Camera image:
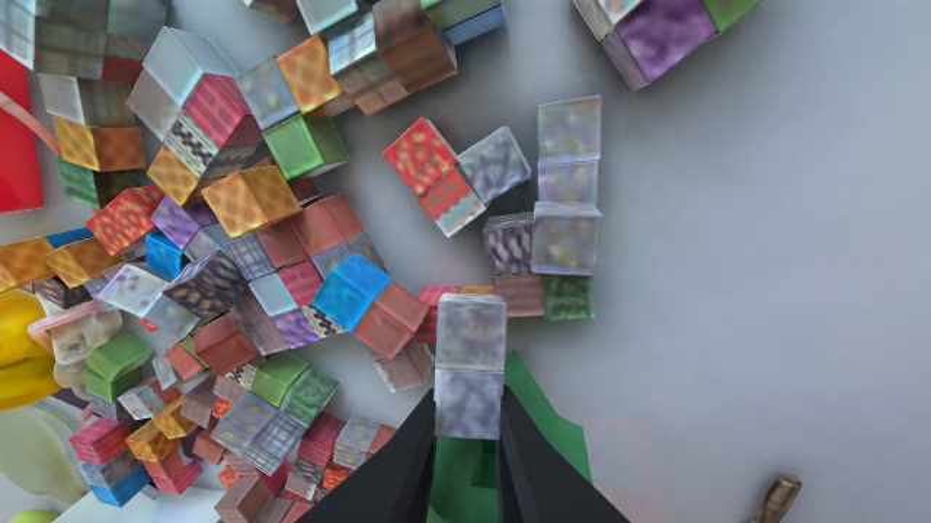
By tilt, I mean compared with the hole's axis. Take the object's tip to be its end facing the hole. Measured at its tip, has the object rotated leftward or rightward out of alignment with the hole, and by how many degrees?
Leftward, 9°
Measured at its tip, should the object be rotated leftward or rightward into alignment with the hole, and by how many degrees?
Rightward, 9°
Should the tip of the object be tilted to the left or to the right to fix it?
The tip should be tilted to the right.
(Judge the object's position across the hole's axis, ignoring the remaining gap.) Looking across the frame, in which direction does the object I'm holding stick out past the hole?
To the left.
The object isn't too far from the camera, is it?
No, it isn't.
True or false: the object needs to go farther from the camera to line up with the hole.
True
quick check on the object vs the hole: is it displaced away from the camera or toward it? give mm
toward the camera, 1.0 mm
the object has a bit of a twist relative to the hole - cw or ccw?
ccw
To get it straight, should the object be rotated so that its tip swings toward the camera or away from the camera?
Away from the camera
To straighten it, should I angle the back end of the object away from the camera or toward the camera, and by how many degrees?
Toward the camera, 20 degrees
